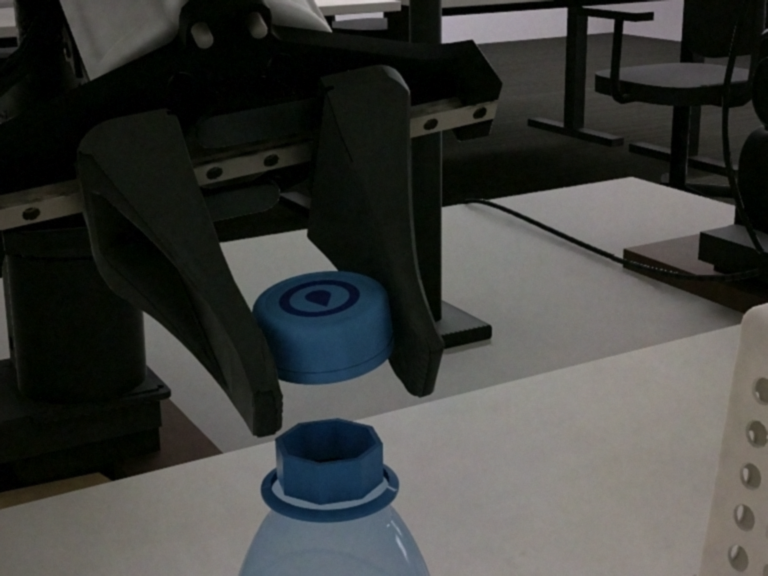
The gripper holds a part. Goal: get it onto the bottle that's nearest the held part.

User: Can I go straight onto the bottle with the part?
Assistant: Not yet. Tilt the part's top 4° right and 7° to the far side, pivoting on its bottom. Then push it straight on.

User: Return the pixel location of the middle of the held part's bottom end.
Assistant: [325, 350]

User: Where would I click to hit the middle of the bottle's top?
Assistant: [329, 441]

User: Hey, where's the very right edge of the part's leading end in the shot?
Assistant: [394, 342]

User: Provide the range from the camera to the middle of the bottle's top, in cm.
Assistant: 27.8 cm

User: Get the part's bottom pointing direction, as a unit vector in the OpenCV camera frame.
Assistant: [0.09, 0.90, 0.44]

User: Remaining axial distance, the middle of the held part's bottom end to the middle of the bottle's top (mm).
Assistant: 22.7 mm

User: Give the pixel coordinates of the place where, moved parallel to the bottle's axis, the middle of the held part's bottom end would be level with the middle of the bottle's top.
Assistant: [328, 440]

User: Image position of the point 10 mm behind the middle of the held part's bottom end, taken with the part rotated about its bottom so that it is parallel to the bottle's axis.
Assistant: [324, 308]

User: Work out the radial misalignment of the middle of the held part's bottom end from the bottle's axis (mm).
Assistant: 0.3
